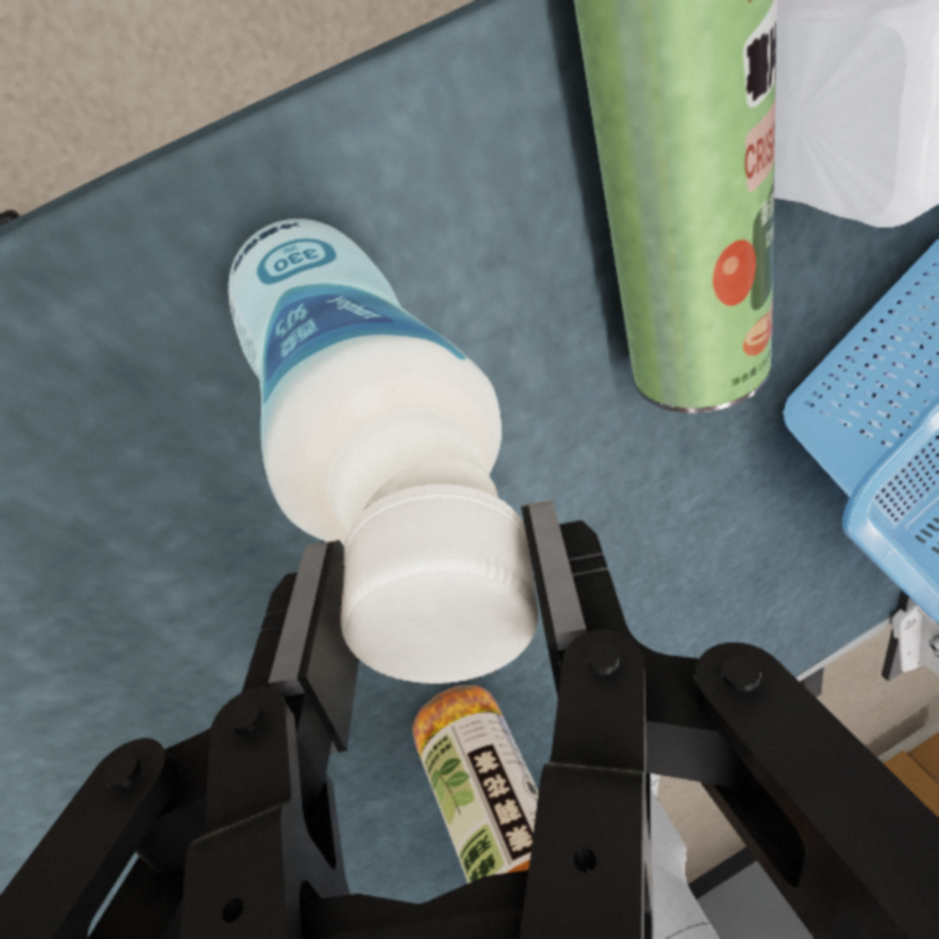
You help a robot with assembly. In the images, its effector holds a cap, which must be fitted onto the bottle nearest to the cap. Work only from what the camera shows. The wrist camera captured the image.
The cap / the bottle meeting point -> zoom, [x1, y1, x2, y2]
[270, 310, 630, 670]
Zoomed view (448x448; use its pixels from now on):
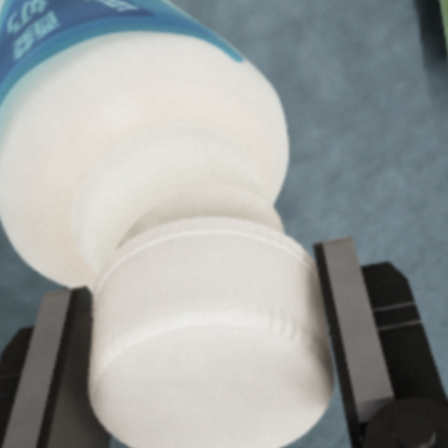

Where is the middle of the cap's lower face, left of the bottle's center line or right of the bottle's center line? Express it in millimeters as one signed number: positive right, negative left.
-2

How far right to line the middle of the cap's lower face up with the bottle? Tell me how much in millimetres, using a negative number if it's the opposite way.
2

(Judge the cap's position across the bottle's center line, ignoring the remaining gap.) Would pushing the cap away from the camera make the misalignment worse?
No

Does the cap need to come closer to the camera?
No.

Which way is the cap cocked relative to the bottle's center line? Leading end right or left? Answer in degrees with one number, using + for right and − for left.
19

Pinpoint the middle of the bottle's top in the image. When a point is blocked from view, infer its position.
(199, 264)

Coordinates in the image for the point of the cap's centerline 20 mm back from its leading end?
(212, 395)

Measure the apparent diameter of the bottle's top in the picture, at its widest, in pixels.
187 px

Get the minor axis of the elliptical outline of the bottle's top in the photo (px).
136 px

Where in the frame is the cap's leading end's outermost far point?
(244, 364)

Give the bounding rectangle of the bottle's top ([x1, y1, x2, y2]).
[107, 186, 284, 335]

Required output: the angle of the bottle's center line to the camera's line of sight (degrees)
43°

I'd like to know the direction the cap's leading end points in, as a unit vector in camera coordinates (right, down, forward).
[-0.07, -0.66, 0.75]

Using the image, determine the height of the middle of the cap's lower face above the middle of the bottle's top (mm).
10 mm

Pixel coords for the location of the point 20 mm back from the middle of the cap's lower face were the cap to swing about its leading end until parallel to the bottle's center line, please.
(252, 380)

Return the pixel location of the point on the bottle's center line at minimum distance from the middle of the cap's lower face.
(218, 298)

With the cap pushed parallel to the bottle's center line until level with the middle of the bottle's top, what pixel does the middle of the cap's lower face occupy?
(190, 265)

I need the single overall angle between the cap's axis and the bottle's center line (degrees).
19°
